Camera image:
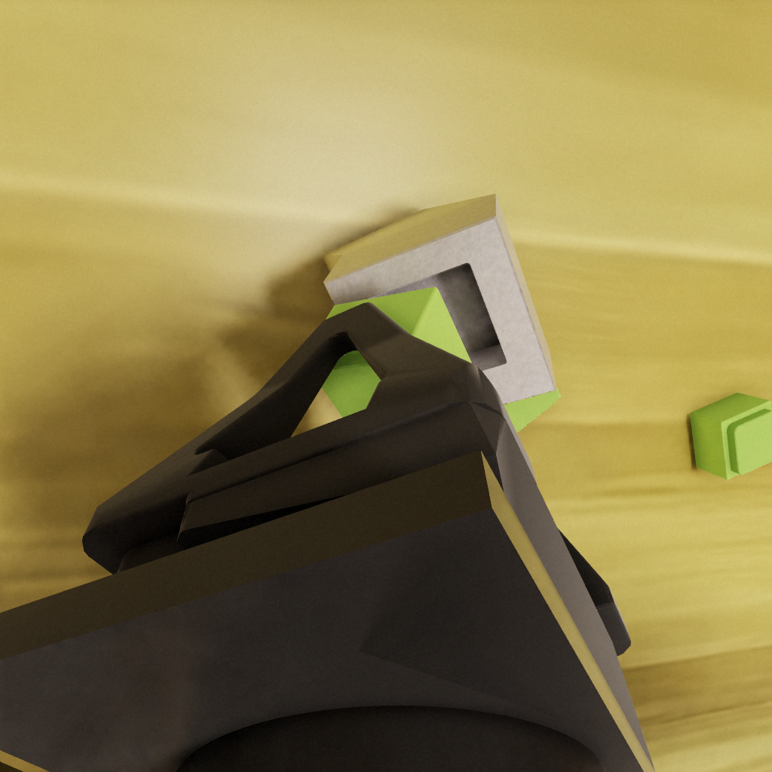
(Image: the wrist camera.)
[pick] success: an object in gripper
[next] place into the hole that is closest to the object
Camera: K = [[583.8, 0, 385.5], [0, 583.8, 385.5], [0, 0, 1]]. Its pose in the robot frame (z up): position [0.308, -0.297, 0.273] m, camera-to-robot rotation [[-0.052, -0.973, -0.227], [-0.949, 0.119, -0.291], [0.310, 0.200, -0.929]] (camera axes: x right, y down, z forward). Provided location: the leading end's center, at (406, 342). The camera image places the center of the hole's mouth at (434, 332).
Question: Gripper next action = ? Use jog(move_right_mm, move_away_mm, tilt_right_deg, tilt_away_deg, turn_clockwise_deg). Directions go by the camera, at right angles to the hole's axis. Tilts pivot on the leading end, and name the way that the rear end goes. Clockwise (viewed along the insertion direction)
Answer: jog(7.1, 2.8, 8, -18, -2)
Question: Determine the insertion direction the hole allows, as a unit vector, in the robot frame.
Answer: [0.29, -0.45, -0.84]
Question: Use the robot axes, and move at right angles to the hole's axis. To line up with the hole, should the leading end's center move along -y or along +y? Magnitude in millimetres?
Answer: 6.0 mm -y
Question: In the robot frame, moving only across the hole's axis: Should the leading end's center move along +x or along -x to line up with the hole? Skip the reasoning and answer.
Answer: -x
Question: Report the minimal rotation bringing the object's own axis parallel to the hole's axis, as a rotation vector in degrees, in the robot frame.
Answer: [12, 15, -4]
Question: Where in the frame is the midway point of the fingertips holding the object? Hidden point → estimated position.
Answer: (383, 359)
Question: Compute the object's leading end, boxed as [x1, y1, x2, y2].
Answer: [333, 285, 479, 387]
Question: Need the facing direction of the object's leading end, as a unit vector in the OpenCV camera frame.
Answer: [0.34, -0.70, 0.63]
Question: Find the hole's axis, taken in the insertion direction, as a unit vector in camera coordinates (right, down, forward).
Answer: [0.16, -0.51, 0.85]
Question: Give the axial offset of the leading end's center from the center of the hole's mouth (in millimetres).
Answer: 15.5
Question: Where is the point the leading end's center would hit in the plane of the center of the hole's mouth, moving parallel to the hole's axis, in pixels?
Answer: (413, 318)
